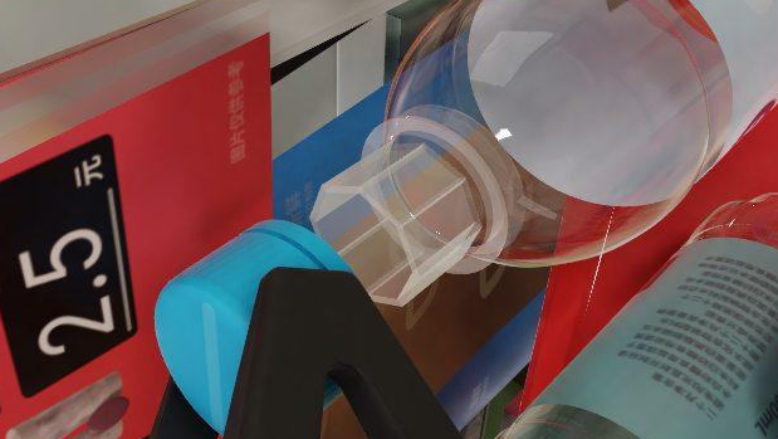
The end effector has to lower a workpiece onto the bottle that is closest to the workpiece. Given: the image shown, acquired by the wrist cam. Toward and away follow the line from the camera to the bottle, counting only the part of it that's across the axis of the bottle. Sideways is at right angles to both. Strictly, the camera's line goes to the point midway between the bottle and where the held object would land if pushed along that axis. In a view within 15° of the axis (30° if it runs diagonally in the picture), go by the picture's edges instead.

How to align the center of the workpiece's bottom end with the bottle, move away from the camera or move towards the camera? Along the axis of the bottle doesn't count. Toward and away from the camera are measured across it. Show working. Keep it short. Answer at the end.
Leading end at [302, 302], bottle at [361, 245]
Gap along the axis ≈ 14.5 mm
Pushed straight on, it lands at [361, 259]
Its miss has a component of 8.1 px away from the camera
Scale that way ≈ 3.38 px/mm
Offset = 8.1 / 3.38 = 2.4 mm
Answer: towards
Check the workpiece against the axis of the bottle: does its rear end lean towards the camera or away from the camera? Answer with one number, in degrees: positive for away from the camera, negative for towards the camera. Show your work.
If it were straight, the workpiece would be seen about 60° from end-on
It's seen about 54° from end-on
Its rear end leans 60 - 54 = 6° towards the camera, so its leading end points away from the camera
Answer: -6
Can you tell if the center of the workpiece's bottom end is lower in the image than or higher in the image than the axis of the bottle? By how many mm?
1.9 mm lower
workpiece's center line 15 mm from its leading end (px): [239, 349]
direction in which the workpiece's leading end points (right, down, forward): [0.71, -0.36, 0.61]
